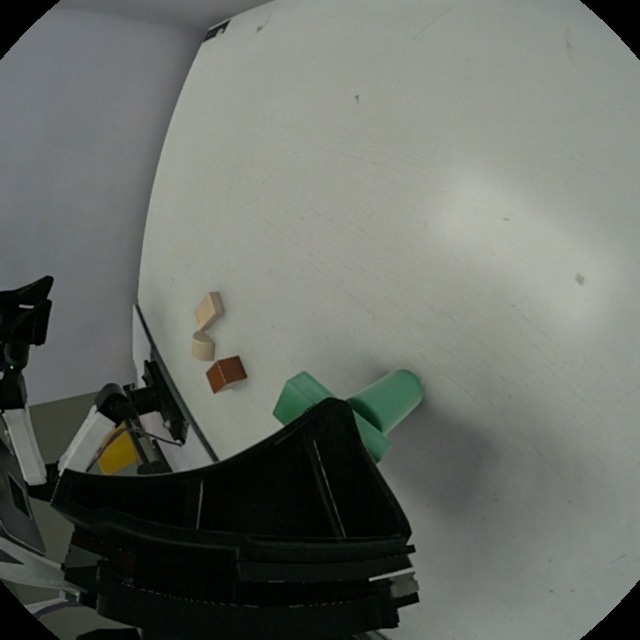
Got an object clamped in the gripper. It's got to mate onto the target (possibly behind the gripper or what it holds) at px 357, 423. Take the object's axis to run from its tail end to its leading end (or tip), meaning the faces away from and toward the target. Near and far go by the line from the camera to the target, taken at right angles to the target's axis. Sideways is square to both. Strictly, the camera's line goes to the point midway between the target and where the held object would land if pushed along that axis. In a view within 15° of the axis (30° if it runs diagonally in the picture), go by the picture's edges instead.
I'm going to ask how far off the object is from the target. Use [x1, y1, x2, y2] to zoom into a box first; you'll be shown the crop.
[250, 340, 410, 500]
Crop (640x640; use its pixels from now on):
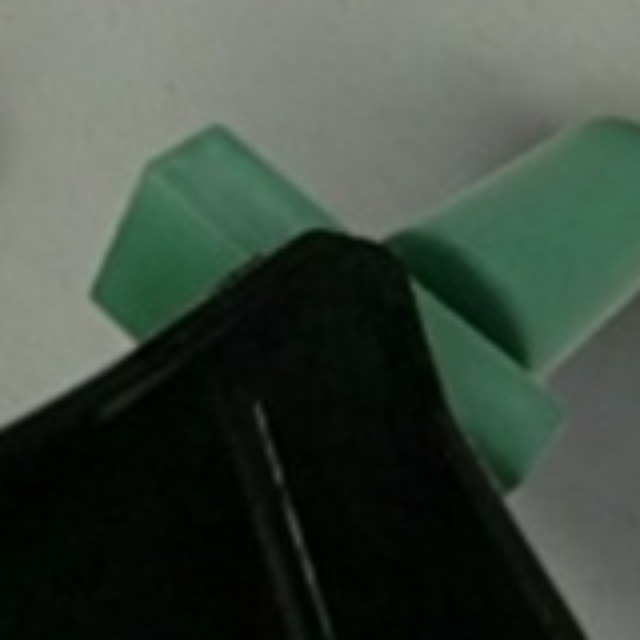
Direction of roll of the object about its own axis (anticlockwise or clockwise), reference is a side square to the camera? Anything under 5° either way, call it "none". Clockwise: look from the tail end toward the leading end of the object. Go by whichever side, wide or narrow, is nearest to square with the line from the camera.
Anticlockwise
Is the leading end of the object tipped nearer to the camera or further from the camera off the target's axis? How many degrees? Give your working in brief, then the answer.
If it were straight, the object would be seen about 46° from end-on
It's seen about 46° from end-on
Its tail end leans 46 - 46 = 0°
So: 0°
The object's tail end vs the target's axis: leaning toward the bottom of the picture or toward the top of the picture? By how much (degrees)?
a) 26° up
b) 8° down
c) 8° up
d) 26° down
b
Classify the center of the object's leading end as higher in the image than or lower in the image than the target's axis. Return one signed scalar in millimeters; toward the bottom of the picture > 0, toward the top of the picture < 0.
-7.5
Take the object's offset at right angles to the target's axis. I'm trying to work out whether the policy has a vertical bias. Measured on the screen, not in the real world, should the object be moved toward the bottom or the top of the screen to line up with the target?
Bottom
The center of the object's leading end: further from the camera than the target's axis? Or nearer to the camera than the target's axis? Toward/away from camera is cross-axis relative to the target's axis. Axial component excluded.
Further
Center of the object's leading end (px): [346, 325]
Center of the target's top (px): [431, 333]
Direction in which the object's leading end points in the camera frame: [0.57, -0.24, 0.79]
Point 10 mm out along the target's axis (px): [390, 362]
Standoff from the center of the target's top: 9.5 mm
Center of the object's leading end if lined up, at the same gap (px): [392, 360]
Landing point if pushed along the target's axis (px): [387, 299]
